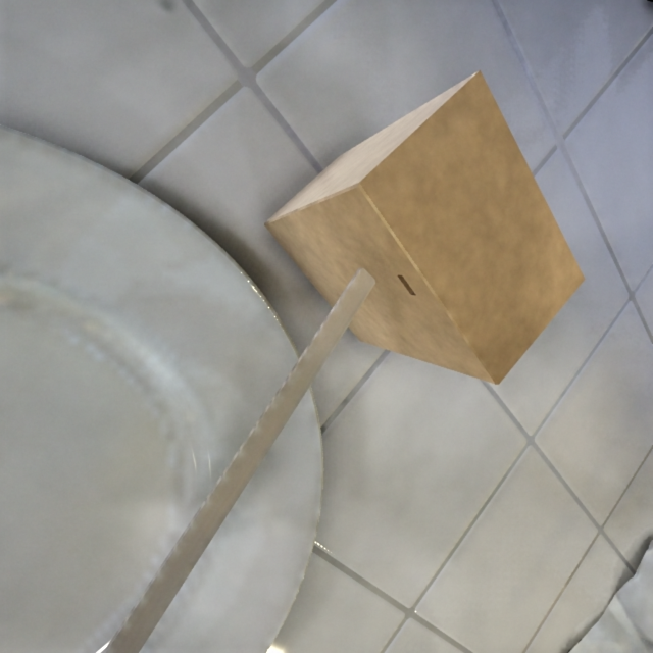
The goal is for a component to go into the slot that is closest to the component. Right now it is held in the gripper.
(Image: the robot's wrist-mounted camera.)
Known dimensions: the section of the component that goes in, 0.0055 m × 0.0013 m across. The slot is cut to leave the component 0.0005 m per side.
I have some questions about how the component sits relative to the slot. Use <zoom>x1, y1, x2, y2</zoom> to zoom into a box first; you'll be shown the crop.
<zoom>250, 170, 460, 380</zoom>
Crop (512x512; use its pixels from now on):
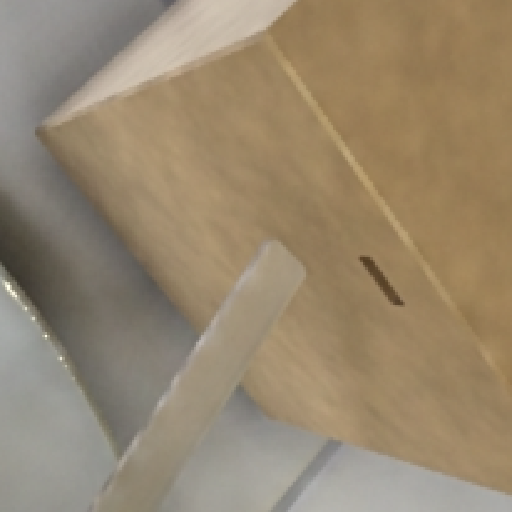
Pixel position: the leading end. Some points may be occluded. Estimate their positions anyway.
(287, 254)
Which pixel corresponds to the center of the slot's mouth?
(381, 281)
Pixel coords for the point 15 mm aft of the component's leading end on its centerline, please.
(205, 381)
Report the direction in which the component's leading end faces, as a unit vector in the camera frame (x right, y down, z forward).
[0.53, -0.79, 0.31]
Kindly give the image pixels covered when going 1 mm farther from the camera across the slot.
4.3
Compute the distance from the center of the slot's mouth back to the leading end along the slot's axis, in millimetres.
6
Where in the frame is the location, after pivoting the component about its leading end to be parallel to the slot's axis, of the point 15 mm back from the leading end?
(178, 365)
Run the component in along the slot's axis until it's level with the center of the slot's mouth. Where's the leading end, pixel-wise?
(328, 213)
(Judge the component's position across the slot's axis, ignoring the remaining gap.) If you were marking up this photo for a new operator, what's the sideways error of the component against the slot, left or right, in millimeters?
Left, 8 mm
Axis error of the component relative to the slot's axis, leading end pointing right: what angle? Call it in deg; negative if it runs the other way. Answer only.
-10
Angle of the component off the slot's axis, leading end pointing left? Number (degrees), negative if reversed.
10
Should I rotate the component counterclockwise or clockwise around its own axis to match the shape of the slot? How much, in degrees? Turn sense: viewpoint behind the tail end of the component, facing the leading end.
1° clockwise
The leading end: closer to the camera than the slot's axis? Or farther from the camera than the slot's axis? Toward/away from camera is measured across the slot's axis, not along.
closer
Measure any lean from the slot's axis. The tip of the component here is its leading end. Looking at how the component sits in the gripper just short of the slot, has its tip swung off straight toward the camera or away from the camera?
Its tip has swung 6° away from the camera.
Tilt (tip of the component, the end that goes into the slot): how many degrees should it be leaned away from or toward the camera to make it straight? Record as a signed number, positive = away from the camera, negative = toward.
-6°
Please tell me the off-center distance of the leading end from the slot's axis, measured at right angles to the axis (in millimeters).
9
